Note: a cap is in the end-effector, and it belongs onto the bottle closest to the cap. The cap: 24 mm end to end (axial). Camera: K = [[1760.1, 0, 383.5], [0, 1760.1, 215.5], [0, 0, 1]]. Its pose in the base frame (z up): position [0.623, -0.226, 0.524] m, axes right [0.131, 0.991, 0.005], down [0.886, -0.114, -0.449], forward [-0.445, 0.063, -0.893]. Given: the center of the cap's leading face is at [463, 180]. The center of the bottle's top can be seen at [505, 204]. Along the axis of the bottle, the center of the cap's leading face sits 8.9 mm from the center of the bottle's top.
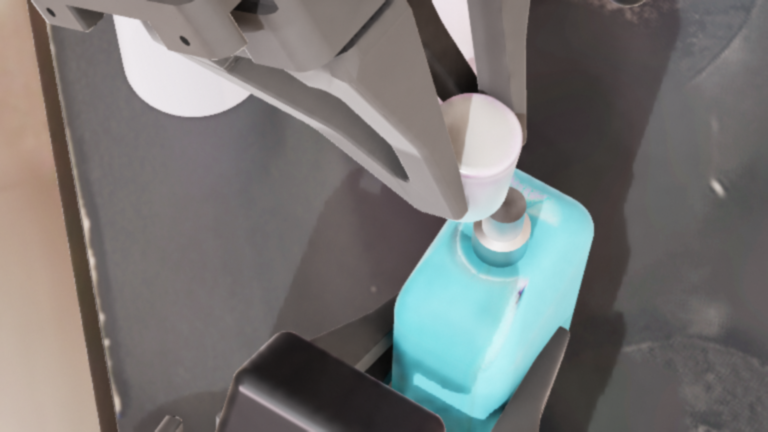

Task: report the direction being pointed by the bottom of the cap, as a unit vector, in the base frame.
[-0.05, -0.07, -1.00]
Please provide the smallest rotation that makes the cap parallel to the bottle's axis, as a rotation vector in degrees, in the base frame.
[4, -3, 0]
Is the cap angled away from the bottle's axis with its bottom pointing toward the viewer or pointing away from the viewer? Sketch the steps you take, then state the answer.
If it were straight, the cap would be seen about 28° from end-on
It's seen about 27° from end-on
Its back end leans 28 - 27 = 1° toward the viewer, so its bottom points away from the viewer
Final answer: Away
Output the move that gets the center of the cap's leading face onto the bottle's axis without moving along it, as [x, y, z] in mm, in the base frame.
[3.0, 10.1, 0.0]
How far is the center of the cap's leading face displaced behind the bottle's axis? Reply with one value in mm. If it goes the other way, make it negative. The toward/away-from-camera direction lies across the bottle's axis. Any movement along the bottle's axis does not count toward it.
0.2
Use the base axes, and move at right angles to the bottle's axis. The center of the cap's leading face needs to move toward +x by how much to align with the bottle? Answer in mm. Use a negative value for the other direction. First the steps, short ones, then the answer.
Move to the right ≈ 10.5 mm, along [0.26, 0.97, 0.00]
Move away from the viewer ≈ -0.2 mm, along [-0.97, 0.26, 0.00]
x: 10.5 × 0.26 + -0.2 × -0.97 = 2.9 mm
Final answer: 2.9
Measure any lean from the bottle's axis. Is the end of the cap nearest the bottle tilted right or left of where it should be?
left
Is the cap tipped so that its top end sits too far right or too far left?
right
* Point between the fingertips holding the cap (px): [474, 177]
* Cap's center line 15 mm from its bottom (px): [470, 151]
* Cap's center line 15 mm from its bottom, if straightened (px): [466, 149]
